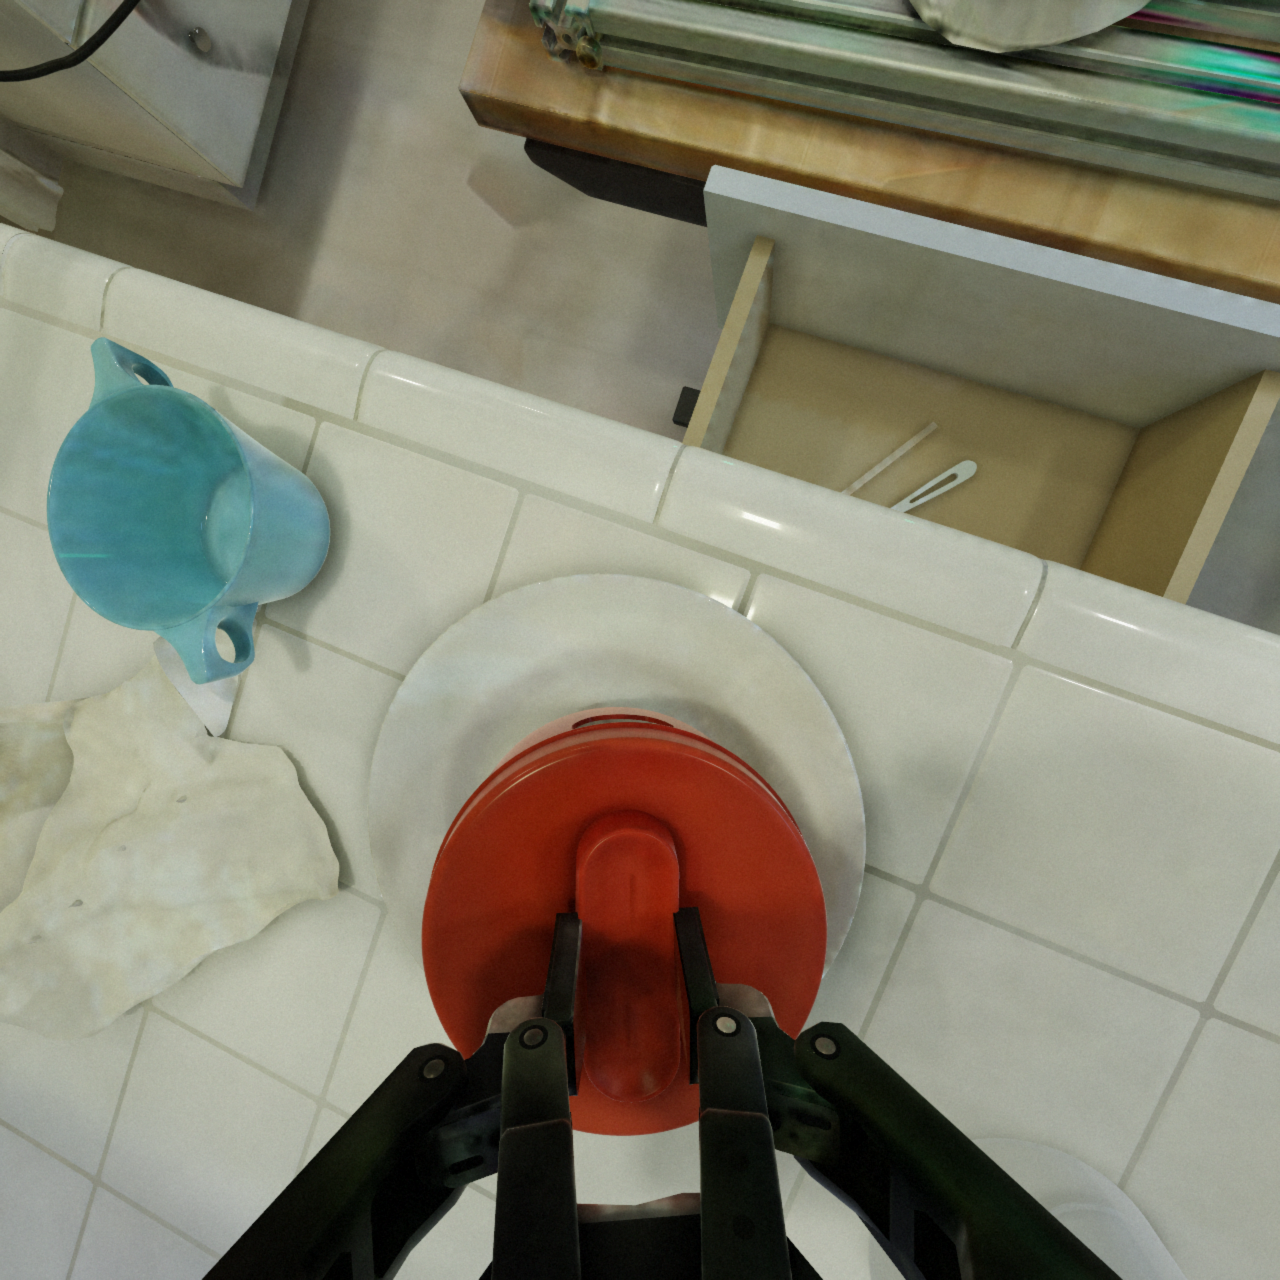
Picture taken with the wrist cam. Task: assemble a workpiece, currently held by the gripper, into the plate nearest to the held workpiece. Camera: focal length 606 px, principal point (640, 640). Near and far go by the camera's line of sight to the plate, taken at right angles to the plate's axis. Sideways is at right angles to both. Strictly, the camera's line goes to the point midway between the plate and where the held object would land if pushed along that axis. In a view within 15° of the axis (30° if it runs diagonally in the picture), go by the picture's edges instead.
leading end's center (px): (618, 858)
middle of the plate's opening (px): (603, 827)
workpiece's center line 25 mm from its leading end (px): (621, 887)
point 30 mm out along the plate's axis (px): (584, 855)
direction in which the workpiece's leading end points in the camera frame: [-0.07, -0.04, 1.00]
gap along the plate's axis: 15 mm
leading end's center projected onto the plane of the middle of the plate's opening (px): (626, 845)
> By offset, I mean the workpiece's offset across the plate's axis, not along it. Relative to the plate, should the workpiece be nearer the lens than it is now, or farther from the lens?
Nearer
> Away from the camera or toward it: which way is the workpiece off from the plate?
away
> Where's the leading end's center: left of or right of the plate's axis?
right
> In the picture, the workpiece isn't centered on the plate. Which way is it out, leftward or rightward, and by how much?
Rightward, 12 mm
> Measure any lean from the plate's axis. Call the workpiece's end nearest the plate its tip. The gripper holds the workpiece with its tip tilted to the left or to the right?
The tip is tilted to the left.
